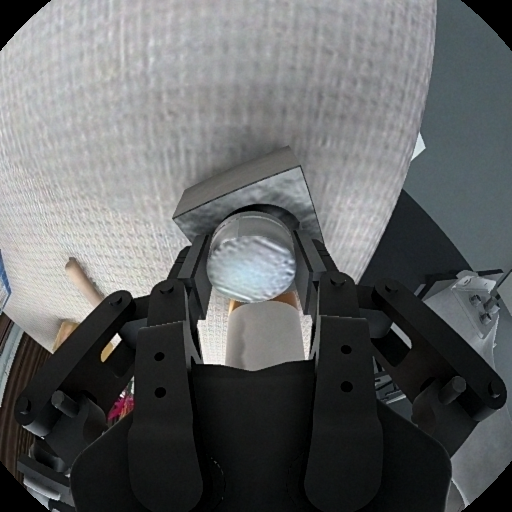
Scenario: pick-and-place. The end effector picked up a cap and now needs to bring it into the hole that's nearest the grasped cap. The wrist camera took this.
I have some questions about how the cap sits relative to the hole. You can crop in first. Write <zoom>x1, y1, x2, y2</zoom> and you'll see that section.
<zoom>170, 140, 360, 330</zoom>
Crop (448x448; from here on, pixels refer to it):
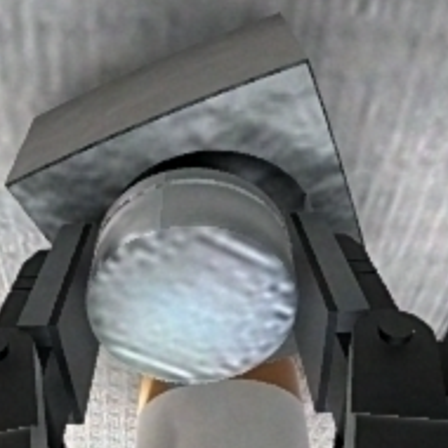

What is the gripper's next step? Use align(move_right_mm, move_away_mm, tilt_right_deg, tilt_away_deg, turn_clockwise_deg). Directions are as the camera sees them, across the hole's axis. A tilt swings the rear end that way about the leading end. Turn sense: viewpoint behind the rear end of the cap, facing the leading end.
align(4.2, 0.4, 0, 7, 0)

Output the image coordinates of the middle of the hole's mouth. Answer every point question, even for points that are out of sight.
(212, 240)

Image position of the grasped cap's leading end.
(193, 254)

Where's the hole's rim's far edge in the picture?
(215, 310)

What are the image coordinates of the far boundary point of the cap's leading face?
(198, 325)

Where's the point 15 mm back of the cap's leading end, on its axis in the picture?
(194, 300)

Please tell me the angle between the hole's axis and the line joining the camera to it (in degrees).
40°

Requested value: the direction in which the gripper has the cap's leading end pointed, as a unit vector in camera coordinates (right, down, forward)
[-0.03, -0.61, 0.79]

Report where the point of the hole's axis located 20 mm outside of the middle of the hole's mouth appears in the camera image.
(217, 308)

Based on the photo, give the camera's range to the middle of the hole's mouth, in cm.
11.6 cm

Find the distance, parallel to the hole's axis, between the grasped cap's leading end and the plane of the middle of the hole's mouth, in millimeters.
4.9 mm

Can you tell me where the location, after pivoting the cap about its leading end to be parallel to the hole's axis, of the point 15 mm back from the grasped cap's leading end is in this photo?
(195, 307)

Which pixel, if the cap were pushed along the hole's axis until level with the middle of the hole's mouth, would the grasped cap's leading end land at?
(192, 239)
